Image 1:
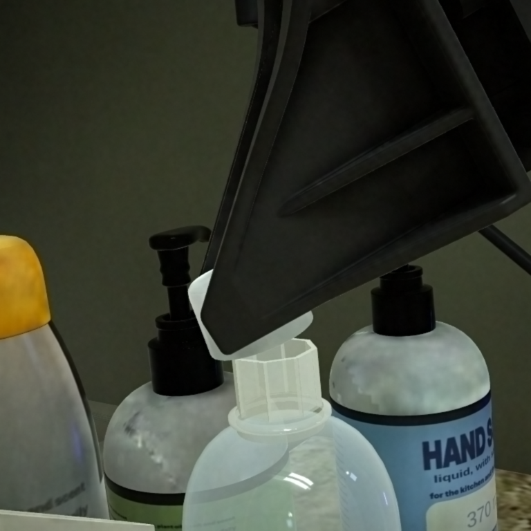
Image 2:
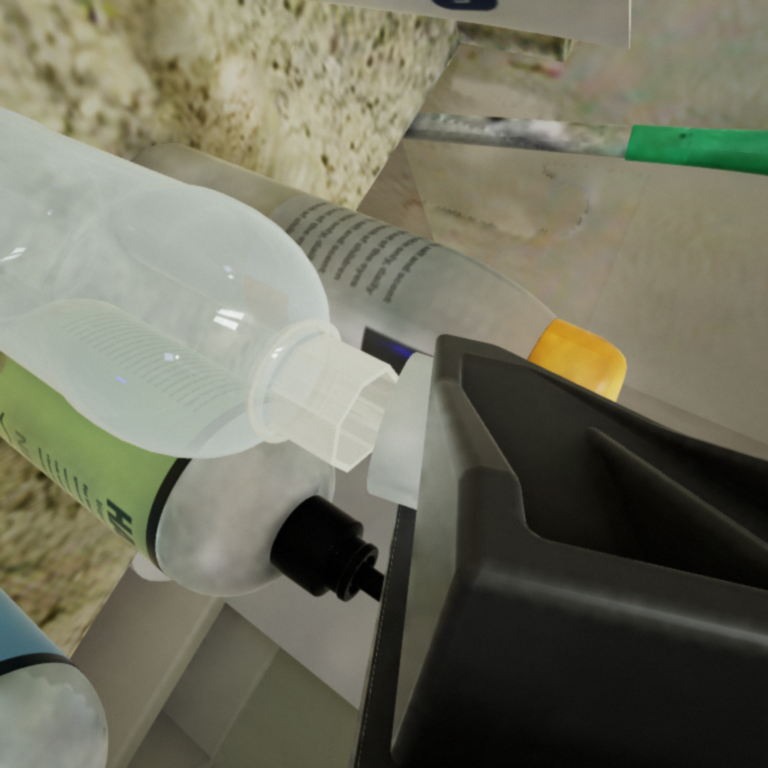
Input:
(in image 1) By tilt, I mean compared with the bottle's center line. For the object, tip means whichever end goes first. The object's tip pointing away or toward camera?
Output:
away
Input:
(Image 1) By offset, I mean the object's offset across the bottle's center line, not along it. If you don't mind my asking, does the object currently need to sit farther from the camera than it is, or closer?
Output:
farther
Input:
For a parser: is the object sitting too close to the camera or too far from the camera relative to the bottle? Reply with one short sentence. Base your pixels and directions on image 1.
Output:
It is too close to the camera.
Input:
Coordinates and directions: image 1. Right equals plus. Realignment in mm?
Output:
2.6 mm
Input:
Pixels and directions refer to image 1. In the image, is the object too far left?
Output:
Yes
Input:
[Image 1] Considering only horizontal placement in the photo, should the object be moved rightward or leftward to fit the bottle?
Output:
It should be moved rightward.
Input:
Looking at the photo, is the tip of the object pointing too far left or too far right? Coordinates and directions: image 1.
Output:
It's pointing too far right.
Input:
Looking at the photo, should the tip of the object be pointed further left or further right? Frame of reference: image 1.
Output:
It should be pointed further left.
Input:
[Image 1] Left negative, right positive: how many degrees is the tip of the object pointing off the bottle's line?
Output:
15°
